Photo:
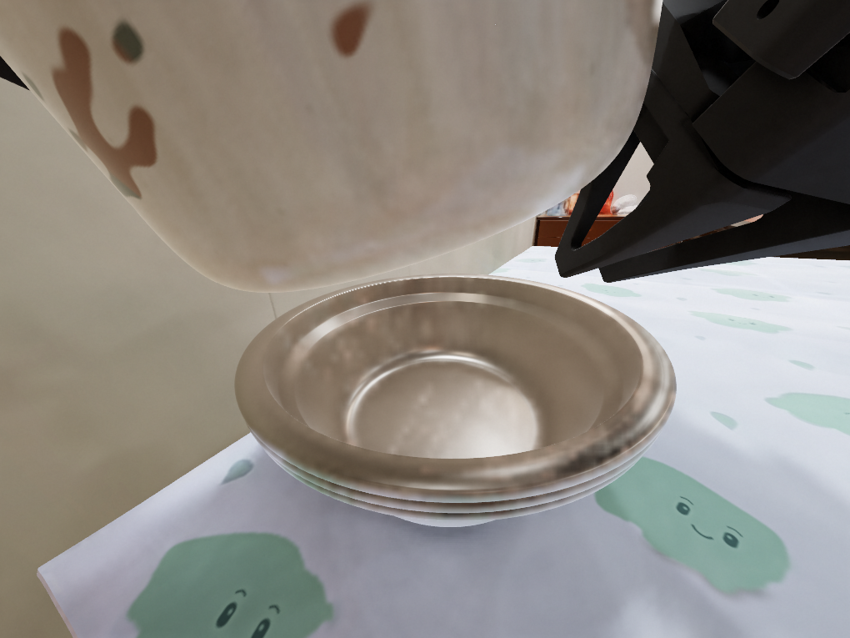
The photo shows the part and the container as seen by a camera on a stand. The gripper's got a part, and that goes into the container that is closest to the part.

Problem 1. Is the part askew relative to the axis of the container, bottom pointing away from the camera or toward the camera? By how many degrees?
7 degrees away
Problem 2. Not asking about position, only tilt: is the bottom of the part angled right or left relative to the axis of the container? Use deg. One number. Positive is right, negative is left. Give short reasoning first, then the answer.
Bottom at [409, 217]
50 mm back along its center line: [360, 59]
If it were straight, that would be at [401, 59]
The difference has a component of 38.0 px left
At about 3.04 px/mm, that's 38.0 / 3.04 = 12.5 mm
Its top leans asin(12.5 / 50) = 14° that way, so its bottom points right
So: 14
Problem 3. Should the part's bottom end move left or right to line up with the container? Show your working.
Bottom at [409, 217], container at [440, 316]
Gap along the axis ≈ 48.9 mm
Pushed straight in, it lands at [415, 324]
Its miss has a component of 25.2 px left
Scale that way ≈ 2.0 px/mm
Offset = 25.2 / 2.0 = 12.6 mm
So: Right
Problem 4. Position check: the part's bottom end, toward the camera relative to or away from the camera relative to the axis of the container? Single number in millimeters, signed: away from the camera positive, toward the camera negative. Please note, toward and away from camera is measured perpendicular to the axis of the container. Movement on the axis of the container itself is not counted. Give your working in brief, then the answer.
Bottom at [409, 217], container at [440, 316]
Gap along the axis ≈ 48.9 mm
Pushed straight in, it lands at [415, 324]
Its miss has a component of 7.3 px toward the camera
Scale that way ≈ 0.82 px/mm
Offset = 7.3 / 0.82 = 8.9 mm
So: -8.9
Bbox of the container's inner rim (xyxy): [258, 275, 642, 457]
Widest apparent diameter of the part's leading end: 357 px
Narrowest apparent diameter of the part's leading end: 70 px
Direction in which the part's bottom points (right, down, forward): [0.29, 0.82, 0.49]
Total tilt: 16 degrees
